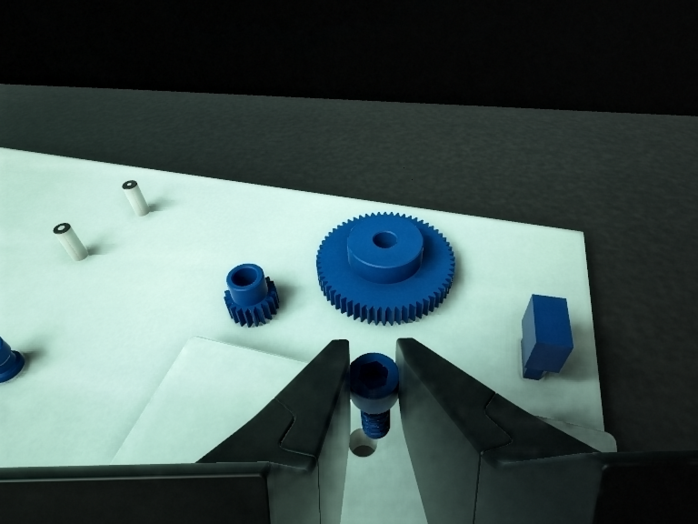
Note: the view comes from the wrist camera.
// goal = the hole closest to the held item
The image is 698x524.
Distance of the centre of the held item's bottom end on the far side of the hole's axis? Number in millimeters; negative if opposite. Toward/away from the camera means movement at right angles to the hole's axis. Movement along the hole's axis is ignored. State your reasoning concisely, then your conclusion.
Lower end at [376, 424], hole at [362, 441]
Gap along the axis ≈ 19.0 mm
Pushed straight in, it lands at [375, 451]
Its miss has a component of 9.5 px toward the camera
Scale that way ≈ 3.23 px/mm
Offset = 9.5 / 3.23 = 2.9 mm
=> -2.9

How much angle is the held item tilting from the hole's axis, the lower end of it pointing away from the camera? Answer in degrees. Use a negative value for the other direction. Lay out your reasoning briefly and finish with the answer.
Lower end at [376, 424]
20 mm back along its center line: [374, 390]
If it were straight, that would be at [376, 390]
The difference has a component of 0.3 px toward the camera
At about 3.74 px/mm, that's 0.3 / 3.74 = 0.1 mm
Its back end leans asin(0.1 / 20) = 0° that way
=> 0

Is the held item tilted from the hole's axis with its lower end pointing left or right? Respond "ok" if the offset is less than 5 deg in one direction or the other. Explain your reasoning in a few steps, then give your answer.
Lower end at [376, 424]
20 mm back along its center line: [374, 390]
If it were straight, that would be at [376, 390]
The difference has a component of 1.9 px left
At about 4.06 px/mm, that's 1.9 / 4.06 = 0.5 mm
Its back end leans asin(0.5 / 20) = 1° that way, so its lower end points right
=> ok

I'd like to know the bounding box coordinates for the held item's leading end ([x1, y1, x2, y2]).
[361, 411, 390, 439]

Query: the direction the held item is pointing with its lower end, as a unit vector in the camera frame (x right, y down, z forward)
[0.07, 0.69, 0.72]

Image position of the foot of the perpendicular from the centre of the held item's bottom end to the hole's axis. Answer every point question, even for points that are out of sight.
[361, 415]
